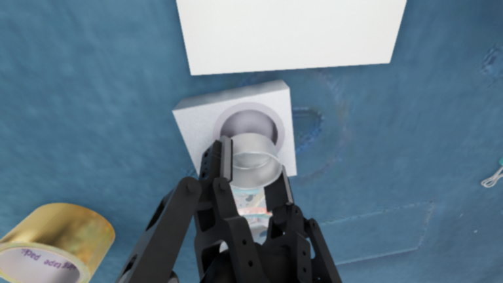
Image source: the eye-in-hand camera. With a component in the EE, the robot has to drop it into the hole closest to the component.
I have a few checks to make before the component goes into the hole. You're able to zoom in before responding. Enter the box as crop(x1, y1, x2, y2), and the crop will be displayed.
crop(190, 70, 330, 210)
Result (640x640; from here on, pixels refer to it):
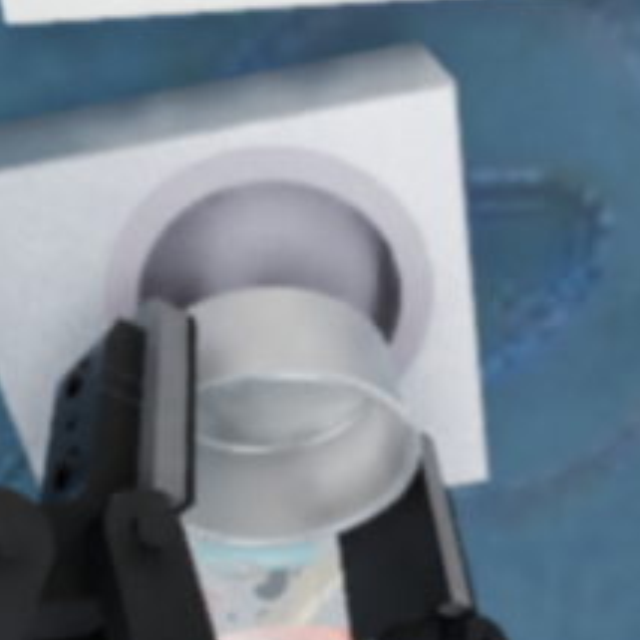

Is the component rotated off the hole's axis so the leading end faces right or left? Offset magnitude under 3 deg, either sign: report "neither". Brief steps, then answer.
Leading end at [264, 374]
20 mm back along its center line: [272, 463]
If it were straight, that would be at [269, 437]
The difference has a component of 1.4 px right
At about 5.92 px/mm, that's 1.4 / 5.92 = 0.2 mm
Its rear end leans asin(0.2 / 20) = 1° that way, so its leading end points left
So: neither

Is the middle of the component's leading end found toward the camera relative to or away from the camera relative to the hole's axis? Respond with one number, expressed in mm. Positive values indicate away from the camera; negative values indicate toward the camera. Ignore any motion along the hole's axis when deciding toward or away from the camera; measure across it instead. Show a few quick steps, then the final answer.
Leading end at [264, 374], hole at [270, 305]
Gap along the axis ≈ 7.2 mm
Pushed straight in, it lands at [263, 354]
Its miss has a component of 48.2 px away from the camera
Scale that way ≈ 4.57 px/mm
Offset = 48.2 / 4.57 = 10.5 mm
So: +10.5

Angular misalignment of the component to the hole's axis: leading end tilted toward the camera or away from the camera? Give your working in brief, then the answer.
Leading end at [264, 374]
20 mm back along its center line: [272, 463]
If it were straight, that would be at [269, 437]
The difference has a component of 29.1 px away from the camera
At about 4.78 px/mm, that's 29.1 / 4.78 = 6.1 mm
Its rear end leans asin(6.1 / 20) = 18° that way, so its leading end points toward the camera
So: toward

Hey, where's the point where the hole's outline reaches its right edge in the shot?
[401, 295]
